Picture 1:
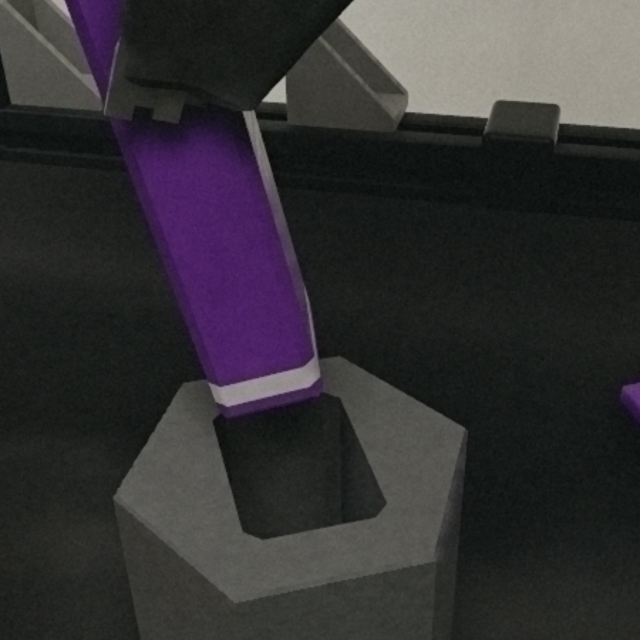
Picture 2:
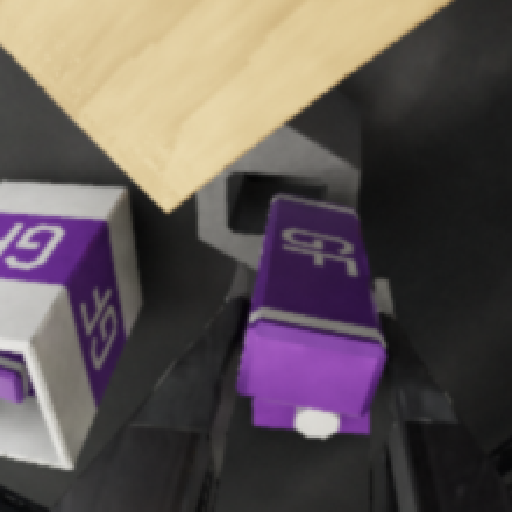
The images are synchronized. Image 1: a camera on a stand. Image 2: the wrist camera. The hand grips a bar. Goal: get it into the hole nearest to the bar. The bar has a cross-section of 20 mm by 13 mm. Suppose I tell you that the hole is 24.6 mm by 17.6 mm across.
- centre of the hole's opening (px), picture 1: (294, 459)
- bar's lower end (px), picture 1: (270, 367)
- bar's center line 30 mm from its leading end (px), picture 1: (202, 158)
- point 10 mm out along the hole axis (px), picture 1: (291, 398)
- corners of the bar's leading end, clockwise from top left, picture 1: (221, 335), (313, 312), (327, 403), (222, 428)
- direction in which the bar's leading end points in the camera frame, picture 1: [0.25, 0.79, 0.56]
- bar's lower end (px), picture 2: (310, 223)
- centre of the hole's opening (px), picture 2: (275, 206)
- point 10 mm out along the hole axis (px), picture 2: (271, 227)
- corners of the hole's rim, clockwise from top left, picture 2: (226, 171), (327, 178), (323, 240), (227, 232)
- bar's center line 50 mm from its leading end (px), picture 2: (310, 329)
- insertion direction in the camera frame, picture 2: [0.07, -0.53, 0.85]
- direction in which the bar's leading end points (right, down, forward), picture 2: [0.01, -0.35, 0.94]
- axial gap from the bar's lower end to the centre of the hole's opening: 8.2 mm
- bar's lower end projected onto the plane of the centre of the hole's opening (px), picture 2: (312, 206)
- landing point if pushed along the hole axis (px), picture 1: (273, 416)
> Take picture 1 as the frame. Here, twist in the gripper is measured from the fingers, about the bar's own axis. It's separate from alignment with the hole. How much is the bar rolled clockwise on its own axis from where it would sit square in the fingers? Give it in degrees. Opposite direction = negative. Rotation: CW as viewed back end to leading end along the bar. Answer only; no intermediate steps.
7
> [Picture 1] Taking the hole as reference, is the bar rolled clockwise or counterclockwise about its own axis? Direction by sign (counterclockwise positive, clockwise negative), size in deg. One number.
-9
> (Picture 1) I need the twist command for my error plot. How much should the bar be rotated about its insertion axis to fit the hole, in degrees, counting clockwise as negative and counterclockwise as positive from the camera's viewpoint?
9°
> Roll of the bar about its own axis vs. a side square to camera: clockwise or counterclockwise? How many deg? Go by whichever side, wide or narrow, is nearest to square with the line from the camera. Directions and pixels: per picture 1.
clockwise, 8 degrees
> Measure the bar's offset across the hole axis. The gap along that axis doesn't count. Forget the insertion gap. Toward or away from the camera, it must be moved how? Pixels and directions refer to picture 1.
Toward the camera
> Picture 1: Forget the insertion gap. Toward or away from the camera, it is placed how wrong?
Too far away from the camera
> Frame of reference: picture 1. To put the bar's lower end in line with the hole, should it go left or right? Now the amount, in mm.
right, 2.4 mm
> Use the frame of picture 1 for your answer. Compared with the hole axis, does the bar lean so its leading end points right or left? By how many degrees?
right, 12 degrees
